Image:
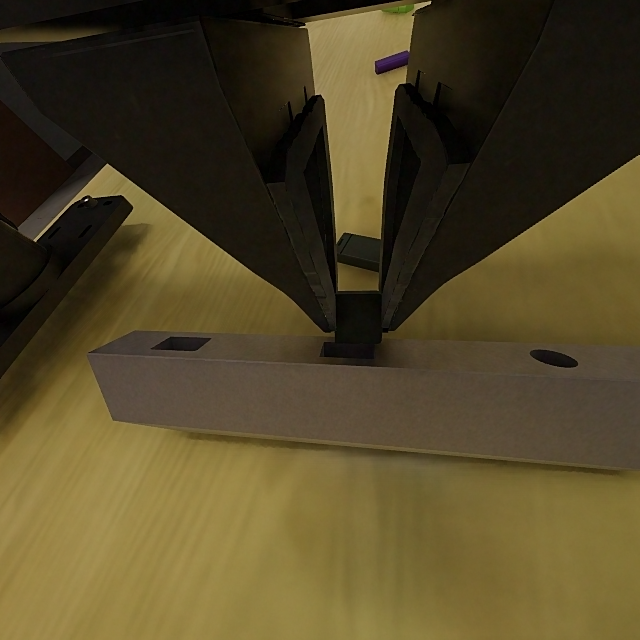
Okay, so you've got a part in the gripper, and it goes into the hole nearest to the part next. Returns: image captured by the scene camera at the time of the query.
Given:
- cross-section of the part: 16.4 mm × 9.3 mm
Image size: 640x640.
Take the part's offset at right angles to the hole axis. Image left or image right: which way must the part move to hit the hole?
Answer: Image left
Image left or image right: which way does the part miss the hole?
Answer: Image right
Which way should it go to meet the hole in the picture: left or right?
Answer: Left
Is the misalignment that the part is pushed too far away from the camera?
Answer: Yes
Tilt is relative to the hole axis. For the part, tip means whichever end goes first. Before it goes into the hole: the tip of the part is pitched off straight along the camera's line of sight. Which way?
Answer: Toward the lens
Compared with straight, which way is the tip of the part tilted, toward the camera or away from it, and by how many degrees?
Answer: Toward the camera, 6°
